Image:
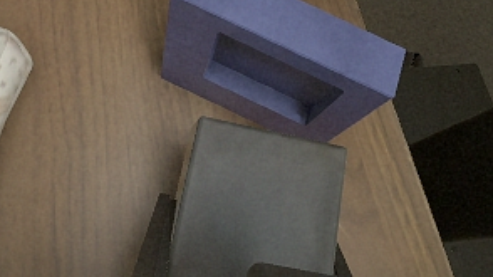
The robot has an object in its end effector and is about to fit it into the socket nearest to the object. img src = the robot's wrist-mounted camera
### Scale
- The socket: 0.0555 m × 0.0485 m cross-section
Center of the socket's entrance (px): (266, 83)
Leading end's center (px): (261, 134)
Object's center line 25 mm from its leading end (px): (250, 199)
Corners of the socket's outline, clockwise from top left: (218, 31), (345, 91), (305, 126), (202, 77)
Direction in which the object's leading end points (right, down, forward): [0.19, -0.94, 0.29]
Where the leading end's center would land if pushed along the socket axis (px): (282, 84)
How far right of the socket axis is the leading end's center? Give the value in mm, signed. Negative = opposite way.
6.3
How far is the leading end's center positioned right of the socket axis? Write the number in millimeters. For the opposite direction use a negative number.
6.3
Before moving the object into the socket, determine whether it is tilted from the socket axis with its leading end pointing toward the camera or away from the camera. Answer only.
Toward
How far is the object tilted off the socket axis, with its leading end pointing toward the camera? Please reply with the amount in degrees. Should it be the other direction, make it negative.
14
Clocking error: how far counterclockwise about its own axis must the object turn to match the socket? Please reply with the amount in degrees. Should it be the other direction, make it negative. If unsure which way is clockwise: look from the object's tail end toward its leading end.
2
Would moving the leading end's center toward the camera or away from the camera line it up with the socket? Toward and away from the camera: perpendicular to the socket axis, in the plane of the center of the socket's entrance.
Away
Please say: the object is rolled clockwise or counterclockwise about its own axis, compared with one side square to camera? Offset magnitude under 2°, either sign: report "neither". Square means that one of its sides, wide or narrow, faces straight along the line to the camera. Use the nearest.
Clockwise
